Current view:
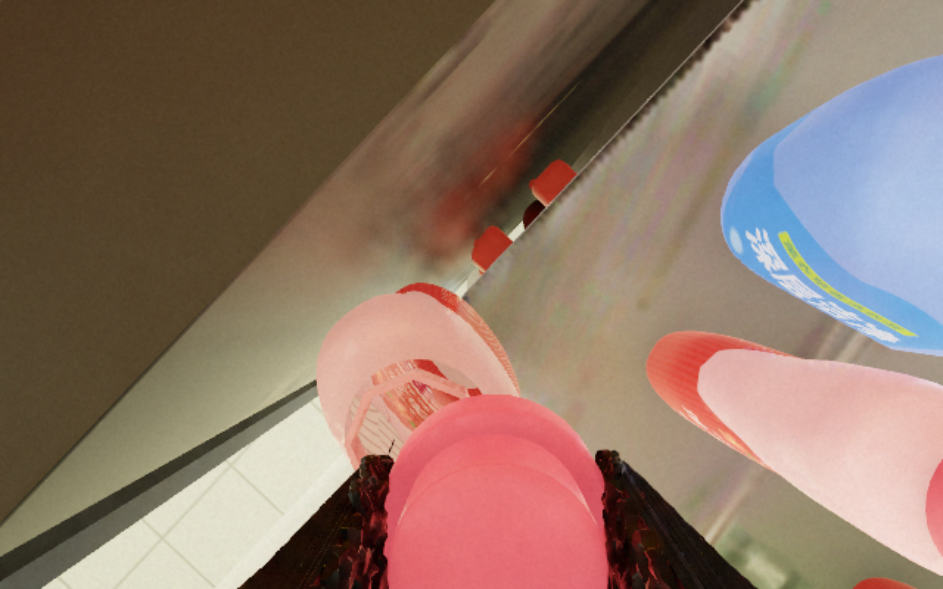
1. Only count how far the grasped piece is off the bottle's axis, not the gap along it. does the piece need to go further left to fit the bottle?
yes

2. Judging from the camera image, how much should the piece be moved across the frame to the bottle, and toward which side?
16.6 mm toward the left

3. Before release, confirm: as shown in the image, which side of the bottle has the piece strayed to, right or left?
Right
